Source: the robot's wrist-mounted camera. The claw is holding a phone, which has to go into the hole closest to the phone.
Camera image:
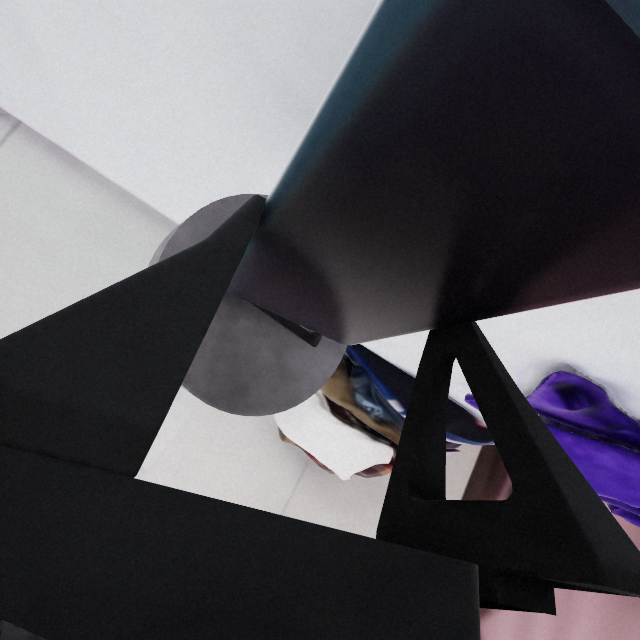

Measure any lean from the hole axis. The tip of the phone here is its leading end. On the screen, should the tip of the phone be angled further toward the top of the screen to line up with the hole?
Yes
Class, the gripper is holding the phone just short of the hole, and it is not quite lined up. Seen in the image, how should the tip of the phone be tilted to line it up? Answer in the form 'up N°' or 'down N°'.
up 11°
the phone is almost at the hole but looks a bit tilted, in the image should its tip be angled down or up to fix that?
its tip should be angled up.
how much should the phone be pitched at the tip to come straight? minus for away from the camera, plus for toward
+11°
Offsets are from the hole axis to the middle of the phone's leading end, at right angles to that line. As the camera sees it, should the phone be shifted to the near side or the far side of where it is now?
the near side
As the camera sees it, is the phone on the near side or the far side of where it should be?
the far side
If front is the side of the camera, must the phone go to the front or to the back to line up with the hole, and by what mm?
To the front, 4.9 mm.
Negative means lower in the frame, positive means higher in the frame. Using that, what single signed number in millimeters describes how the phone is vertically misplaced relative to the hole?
-3.1 mm
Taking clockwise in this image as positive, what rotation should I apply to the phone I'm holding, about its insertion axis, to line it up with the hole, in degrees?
+7°
